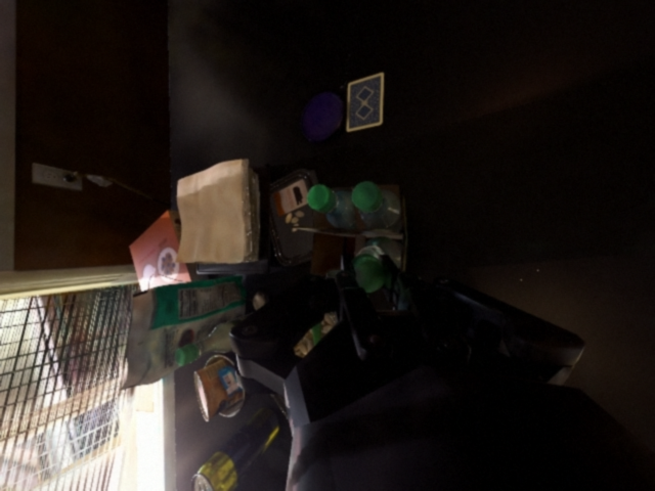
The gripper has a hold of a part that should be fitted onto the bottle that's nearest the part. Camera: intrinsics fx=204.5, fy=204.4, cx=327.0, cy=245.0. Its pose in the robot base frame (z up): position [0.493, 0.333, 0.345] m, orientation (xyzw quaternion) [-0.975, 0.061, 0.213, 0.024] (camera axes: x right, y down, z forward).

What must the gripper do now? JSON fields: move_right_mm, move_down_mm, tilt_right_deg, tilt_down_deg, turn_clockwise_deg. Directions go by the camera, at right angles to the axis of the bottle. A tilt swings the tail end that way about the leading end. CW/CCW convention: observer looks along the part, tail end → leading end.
{"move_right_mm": -2.4, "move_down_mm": -6.6, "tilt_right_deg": -23, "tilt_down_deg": -16, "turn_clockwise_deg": 0}

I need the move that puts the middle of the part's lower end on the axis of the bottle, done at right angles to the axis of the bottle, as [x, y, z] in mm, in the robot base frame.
[-1.6, 6.8, 0.0]

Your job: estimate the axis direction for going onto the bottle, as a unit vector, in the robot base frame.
[0.00, 0.00, -1.00]

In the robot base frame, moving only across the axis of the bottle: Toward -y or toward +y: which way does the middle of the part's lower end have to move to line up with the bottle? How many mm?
+y, 7 mm

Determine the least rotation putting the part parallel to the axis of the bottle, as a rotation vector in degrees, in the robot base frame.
[-19, -21, 0]
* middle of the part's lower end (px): (364, 268)
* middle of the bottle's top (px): (366, 259)
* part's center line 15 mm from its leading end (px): (368, 275)
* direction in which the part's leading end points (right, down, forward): [0.01, -0.25, 0.97]

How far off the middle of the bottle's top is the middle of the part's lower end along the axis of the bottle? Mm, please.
Hard to tell when looking along the axis: about 13 to 32 mm. A look from the side would settle it.
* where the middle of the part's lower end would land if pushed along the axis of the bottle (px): (369, 266)
